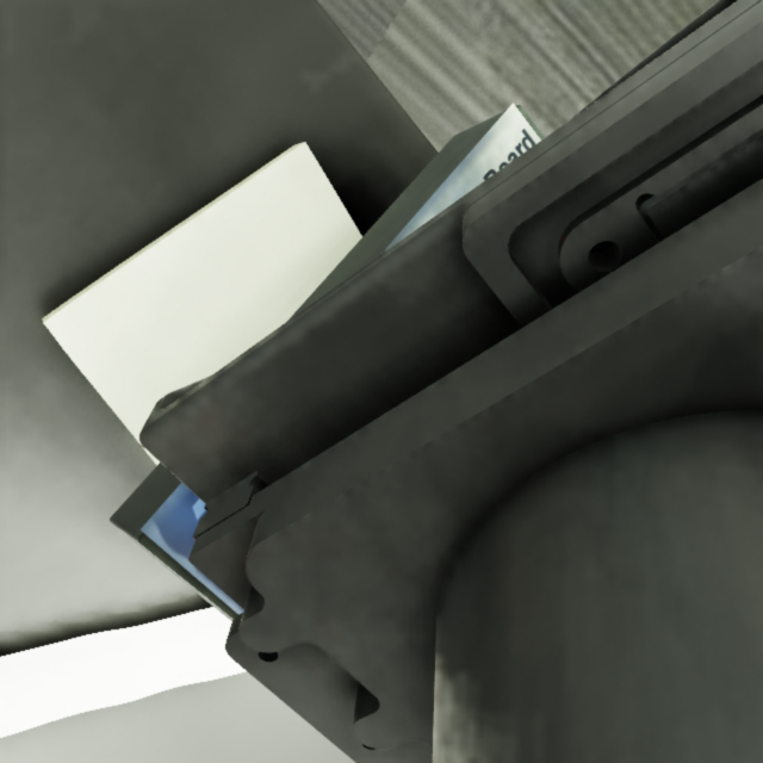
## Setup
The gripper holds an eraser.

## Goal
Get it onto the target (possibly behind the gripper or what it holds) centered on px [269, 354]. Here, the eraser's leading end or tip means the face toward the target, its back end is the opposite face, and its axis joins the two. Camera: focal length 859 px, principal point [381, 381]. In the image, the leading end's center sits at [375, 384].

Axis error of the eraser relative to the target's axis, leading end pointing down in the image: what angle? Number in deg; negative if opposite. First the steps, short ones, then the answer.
Leading end at [375, 384]
10 mm back along its center line: [396, 383]
If it were straight, that would be at [395, 389]
The difference has a component of 6.1 px up in the image
At about 4.31 px/mm, that's 6.1 / 4.31 = 1.4 mm
Its back end leans asin(1.4 / 10) = 8° that way, so its leading end points down in the image
Answer: 8
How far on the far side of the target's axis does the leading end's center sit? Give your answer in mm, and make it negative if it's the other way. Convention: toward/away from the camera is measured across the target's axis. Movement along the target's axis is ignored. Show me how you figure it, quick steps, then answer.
Leading end at [375, 384], target at [269, 354]
Gap along the axis ≈ 24.5 mm
Pushed straight on, it lands at [334, 375]
Its miss has a component of 67.4 px farther from the camera
Scale that way ≈ 3.54 px/mm
Offset = 67.4 / 3.54 = 19.0 mm
Answer: 19.0
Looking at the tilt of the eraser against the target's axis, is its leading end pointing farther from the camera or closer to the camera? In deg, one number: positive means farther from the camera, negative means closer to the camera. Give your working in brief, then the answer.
Leading end at [375, 384]
10 mm back along its center line: [396, 383]
If it were straight, that would be at [395, 389]
The difference has a component of 0.2 px farther from the camera
At about 3.77 px/mm, that's 0.2 / 3.77 = 0.1 mm
Its back end leans asin(0.1 / 10) = 1° that way, so its leading end points closer to the camera
Answer: -1
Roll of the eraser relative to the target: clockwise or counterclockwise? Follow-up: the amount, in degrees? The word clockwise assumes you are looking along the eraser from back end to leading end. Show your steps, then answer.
Across its leading end, its midline runs from [300, 304] to [445, 458]
Matched to the target, that would run from [312, 293] to [435, 470]
So it's rolled about 9° counterclockwise
Answer: 9° counterclockwise
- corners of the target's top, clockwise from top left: [39, 320], [306, 139], [451, 381], [234, 567]
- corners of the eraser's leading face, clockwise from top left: [453, 134], [573, 286], [286, 671], [107, 519]
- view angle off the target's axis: 20°
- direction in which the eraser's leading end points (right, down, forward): [-0.49, 0.04, 0.87]
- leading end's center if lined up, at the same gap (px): [306, 361]
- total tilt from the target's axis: 8°
